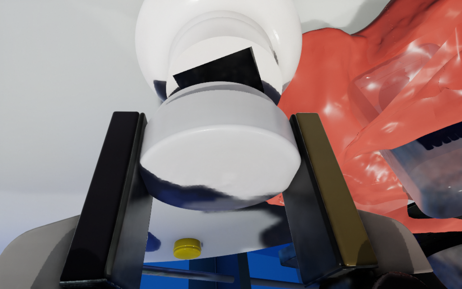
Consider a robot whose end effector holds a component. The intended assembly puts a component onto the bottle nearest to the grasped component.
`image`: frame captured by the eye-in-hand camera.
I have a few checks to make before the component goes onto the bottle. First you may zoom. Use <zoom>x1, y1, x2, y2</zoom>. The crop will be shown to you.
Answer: <zoom>110, 0, 370, 260</zoom>
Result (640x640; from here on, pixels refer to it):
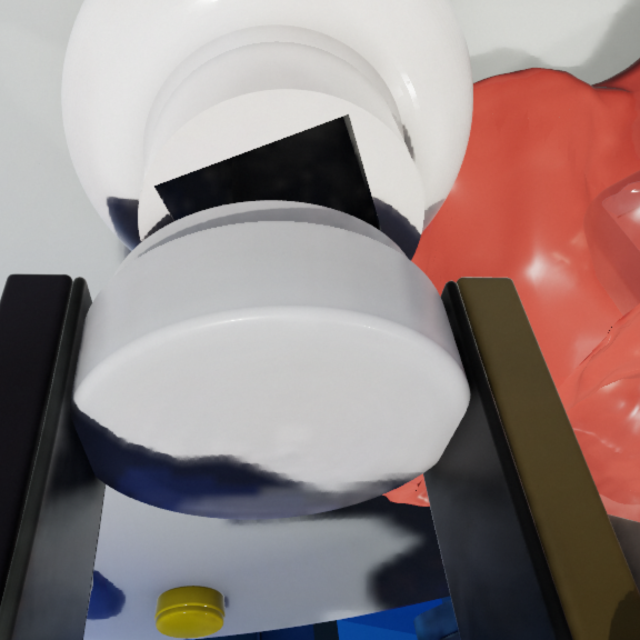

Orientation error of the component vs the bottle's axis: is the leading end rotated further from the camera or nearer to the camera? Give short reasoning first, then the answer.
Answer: If it were straight, the component would be seen about 42° from end-on
It's seen about 50° from end-on
Its back end leans 50 - 42 = 8° further from the camera, so its leading end points nearer to the camera
Answer: Nearer

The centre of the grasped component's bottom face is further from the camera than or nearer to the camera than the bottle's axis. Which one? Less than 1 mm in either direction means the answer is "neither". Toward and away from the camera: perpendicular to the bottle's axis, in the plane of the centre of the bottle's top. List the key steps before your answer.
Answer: Leading end at (266, 326), bottle at (283, 233)
Gap along the axis ≈ 5.2 mm
Pushed straight on, it lands at (264, 298)
Its miss has a component of 62.2 px further from the camera
Scale that way ≈ 6.88 px/mm
Offset = 62.2 / 6.88 = 9.0 mm
Answer: Further

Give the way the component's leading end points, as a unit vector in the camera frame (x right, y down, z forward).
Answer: [-0.08, -0.79, 0.60]

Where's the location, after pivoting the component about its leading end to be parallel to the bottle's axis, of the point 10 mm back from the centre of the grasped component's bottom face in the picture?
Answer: (271, 390)

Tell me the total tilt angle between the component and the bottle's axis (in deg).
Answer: 7°
